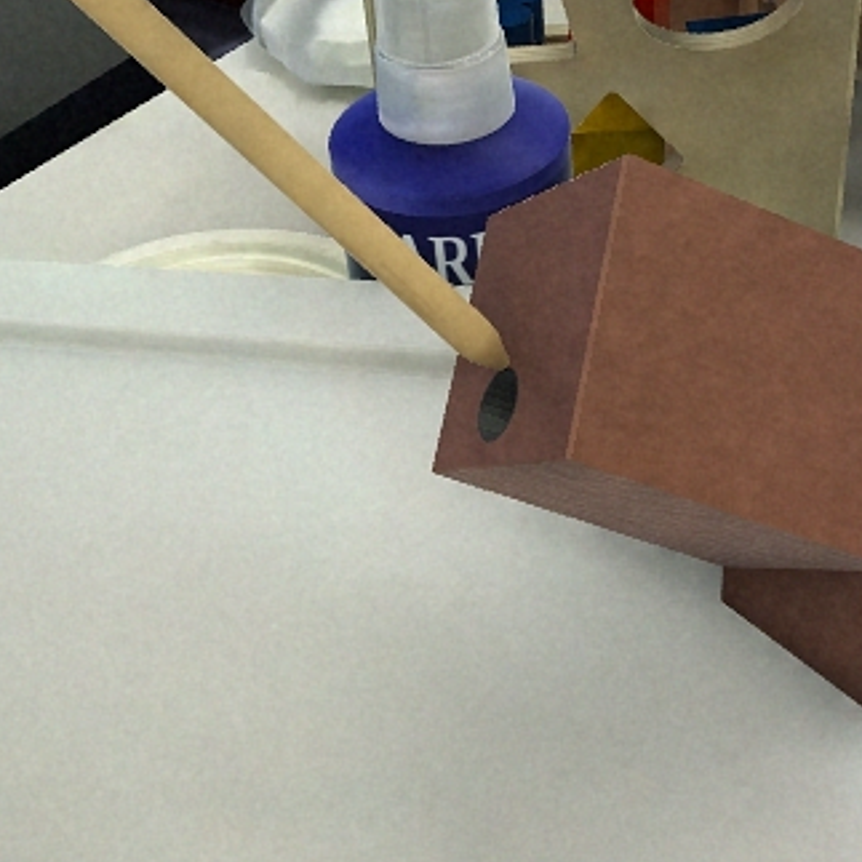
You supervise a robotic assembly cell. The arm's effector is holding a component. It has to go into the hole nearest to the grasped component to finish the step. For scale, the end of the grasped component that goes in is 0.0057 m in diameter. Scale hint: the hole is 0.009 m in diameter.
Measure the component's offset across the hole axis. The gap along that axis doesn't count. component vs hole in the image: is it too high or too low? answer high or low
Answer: high
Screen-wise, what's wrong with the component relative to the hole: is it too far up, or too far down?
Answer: It's too far up on the screen.
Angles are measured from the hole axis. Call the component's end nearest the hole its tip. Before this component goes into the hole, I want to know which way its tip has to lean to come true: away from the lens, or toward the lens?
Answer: Toward the lens
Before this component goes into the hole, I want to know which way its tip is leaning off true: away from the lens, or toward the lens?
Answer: Away from the lens
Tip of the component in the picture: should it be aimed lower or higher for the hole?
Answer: higher
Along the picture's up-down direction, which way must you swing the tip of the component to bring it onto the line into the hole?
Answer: Upward
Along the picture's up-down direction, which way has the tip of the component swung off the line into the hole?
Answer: Downward
